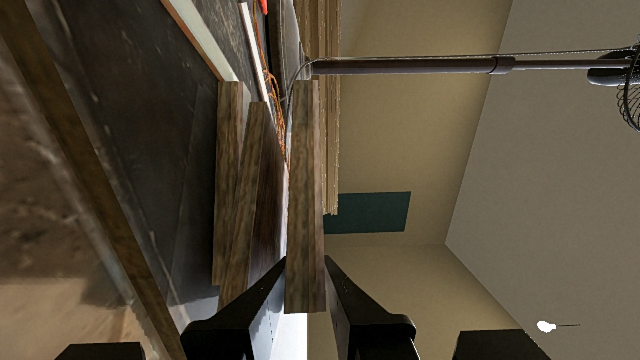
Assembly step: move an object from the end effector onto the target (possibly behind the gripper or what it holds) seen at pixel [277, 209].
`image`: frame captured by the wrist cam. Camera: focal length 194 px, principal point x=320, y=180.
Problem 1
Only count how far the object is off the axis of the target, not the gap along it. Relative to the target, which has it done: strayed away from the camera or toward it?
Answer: toward

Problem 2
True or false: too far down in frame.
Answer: False

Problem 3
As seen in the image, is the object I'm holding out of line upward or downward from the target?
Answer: upward

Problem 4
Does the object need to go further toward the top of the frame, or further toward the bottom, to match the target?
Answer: Further toward the bottom
